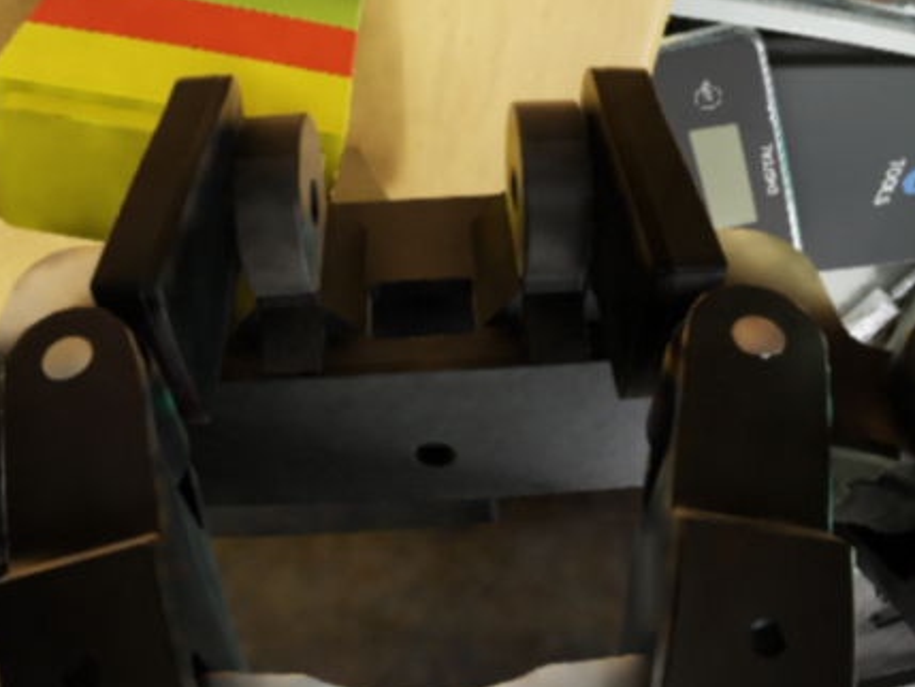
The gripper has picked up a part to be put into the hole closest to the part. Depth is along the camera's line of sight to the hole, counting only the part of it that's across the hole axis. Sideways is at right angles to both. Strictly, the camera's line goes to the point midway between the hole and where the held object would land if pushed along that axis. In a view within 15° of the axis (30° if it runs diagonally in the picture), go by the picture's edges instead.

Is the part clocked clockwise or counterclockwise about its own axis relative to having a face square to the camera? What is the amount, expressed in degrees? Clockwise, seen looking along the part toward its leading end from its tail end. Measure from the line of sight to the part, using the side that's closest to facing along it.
2° clockwise
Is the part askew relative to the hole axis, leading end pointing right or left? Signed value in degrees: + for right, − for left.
-1
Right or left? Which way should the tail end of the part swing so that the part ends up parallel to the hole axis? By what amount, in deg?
1° left
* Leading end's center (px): (432, 414)
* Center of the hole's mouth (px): (271, 449)
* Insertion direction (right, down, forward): [-0.05, 0.70, 0.71]
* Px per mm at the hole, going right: 5.5
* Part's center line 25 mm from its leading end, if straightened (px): (420, 307)
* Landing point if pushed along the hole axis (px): (437, 452)
